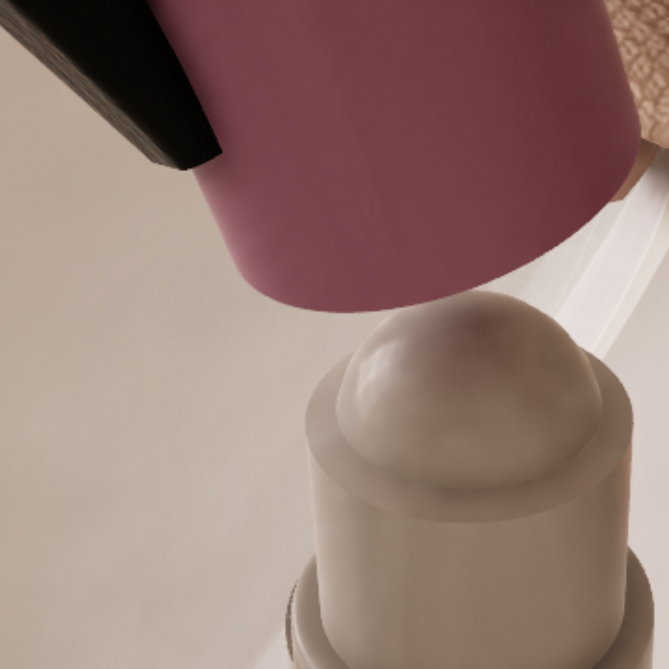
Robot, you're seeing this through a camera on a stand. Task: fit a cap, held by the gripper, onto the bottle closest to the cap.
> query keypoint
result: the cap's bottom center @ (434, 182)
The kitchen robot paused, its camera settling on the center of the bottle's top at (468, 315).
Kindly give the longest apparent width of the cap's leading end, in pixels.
429
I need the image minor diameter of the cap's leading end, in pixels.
211
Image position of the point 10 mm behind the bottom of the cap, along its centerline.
(397, 82)
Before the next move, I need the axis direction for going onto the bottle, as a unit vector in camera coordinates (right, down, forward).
[-0.02, 0.78, 0.63]
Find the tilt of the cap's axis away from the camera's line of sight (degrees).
61.1
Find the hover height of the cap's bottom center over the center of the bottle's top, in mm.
12.5
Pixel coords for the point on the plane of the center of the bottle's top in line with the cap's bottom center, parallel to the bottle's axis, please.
(438, 303)
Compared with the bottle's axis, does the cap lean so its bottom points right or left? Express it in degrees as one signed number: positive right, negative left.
+16.5
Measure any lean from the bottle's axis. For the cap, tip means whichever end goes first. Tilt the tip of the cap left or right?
Left
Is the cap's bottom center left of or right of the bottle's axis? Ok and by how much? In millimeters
2.7 mm left
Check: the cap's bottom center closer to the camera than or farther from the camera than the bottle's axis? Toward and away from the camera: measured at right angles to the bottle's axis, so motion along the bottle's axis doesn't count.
Farther
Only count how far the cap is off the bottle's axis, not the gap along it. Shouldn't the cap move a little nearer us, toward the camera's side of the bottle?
Yes
